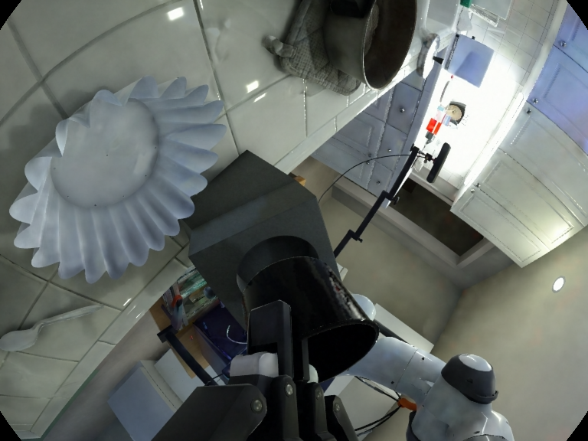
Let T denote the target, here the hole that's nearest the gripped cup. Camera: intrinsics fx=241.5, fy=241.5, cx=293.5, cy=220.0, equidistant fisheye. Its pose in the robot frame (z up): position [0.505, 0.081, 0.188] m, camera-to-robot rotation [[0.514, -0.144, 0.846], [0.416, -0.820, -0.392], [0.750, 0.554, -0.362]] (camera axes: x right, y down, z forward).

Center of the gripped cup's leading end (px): (288, 292)
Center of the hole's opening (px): (279, 273)
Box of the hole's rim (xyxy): [236, 235, 319, 304]
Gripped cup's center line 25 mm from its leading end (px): (300, 318)
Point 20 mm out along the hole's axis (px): (286, 288)
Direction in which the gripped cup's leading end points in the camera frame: [-0.32, -0.48, 0.81]
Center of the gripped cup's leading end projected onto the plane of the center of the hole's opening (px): (277, 266)
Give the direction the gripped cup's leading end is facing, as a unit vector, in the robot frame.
[0.59, -0.06, -0.81]
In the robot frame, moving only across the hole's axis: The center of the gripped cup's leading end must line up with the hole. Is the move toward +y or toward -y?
-y
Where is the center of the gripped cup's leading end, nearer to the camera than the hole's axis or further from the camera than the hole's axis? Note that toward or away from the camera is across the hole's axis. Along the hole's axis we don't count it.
Nearer
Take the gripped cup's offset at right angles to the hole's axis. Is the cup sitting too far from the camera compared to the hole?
No
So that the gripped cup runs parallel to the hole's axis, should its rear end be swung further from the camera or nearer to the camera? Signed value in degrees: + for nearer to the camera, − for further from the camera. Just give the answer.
5
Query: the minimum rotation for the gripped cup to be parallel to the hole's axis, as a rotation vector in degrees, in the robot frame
[-4, -3, -3]
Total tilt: 5°
